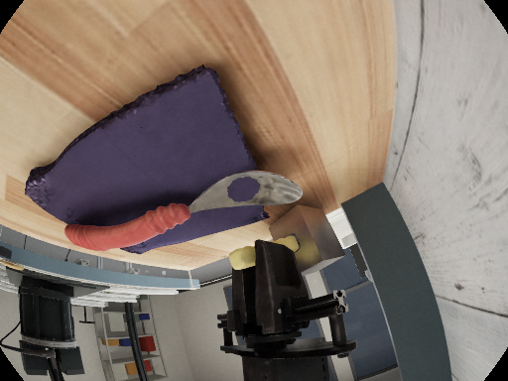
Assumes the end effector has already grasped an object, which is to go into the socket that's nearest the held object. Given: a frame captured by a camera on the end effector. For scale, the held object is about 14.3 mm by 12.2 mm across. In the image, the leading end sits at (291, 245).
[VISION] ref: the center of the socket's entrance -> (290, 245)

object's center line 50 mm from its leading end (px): (240, 258)
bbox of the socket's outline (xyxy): [281, 233, 300, 256]
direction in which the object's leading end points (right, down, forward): [0.72, 0.04, 0.69]
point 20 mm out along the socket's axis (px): (272, 245)
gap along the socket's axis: 0.17 cm
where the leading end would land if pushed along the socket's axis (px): (293, 245)
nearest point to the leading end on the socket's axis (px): (289, 245)
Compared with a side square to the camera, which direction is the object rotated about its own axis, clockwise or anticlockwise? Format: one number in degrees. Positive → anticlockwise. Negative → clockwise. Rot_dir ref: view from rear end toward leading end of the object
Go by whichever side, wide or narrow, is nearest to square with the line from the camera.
13
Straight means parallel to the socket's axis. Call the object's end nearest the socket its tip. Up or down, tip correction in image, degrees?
Down 8°
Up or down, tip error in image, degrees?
Up 8°
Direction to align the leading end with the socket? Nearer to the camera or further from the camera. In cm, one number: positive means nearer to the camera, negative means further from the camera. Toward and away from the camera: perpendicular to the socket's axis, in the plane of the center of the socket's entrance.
-0.24
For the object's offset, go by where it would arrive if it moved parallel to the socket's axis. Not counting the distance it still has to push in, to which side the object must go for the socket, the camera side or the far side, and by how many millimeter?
To the far side, 2.4 mm.
